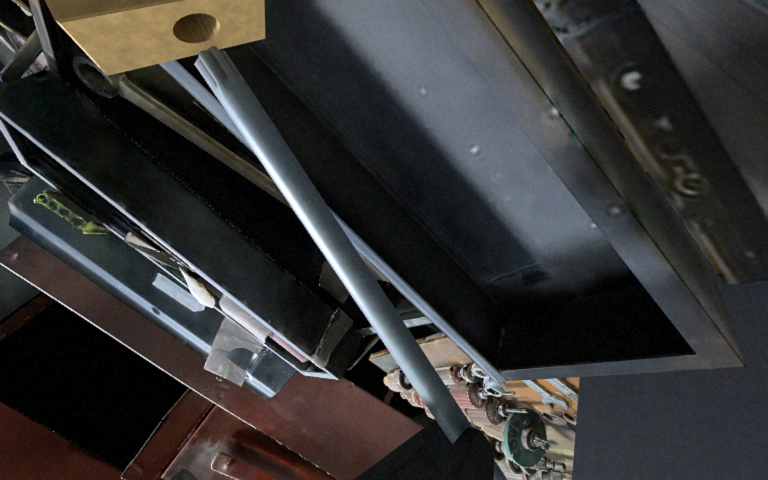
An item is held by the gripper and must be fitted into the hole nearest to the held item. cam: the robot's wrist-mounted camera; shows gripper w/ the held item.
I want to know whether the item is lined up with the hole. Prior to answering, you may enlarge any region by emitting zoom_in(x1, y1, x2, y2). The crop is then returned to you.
zoom_in(120, 0, 340, 220)
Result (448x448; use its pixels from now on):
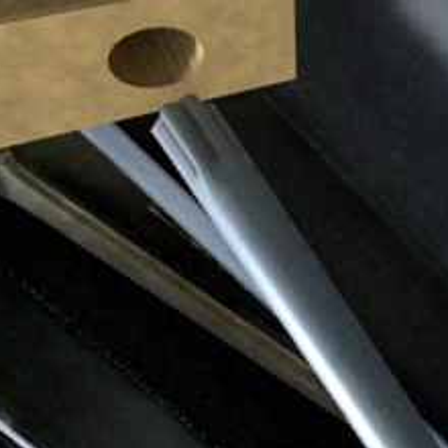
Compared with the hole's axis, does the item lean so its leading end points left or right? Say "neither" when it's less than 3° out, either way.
left
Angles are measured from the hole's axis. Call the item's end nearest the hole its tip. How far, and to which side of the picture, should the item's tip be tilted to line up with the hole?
9° to the right
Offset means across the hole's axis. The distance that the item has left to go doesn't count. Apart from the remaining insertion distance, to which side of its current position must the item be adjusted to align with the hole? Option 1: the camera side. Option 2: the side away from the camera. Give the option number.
2
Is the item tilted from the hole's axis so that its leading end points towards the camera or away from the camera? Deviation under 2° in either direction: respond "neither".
neither
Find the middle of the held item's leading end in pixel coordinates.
(180, 112)
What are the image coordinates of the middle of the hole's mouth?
(156, 59)
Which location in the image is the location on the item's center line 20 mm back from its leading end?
(272, 251)
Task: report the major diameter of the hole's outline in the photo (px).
96
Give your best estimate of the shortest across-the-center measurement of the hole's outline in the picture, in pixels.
60
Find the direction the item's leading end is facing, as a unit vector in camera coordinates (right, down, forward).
[-0.53, -0.83, -0.16]
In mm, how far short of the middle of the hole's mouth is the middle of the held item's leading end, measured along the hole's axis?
8.2 mm
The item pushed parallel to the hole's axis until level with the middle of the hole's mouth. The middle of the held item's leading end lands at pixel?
(151, 50)
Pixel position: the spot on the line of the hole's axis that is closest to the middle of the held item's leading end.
(185, 120)
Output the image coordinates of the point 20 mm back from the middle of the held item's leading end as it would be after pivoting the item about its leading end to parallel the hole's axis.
(250, 260)
